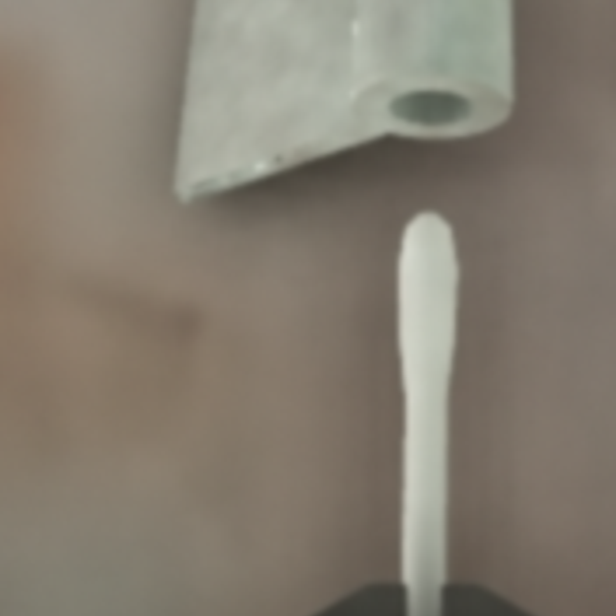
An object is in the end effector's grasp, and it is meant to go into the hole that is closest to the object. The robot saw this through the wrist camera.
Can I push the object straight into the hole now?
Not yet. Tilt the object's rear end 8 degrees nearer to the camera, pivoting on its leading end. Shift the object 0.003 m further from the camera. Then guide it straight in.
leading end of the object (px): [428, 214]
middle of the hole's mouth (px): [431, 108]
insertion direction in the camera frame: [0.01, -0.90, 0.45]
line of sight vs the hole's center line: 67 degrees
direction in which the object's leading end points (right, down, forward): [0.00, -0.95, 0.32]
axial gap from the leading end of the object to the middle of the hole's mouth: 0.010 m
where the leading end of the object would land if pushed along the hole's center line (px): [431, 90]
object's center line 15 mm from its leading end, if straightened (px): [424, 425]
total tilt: 8 degrees
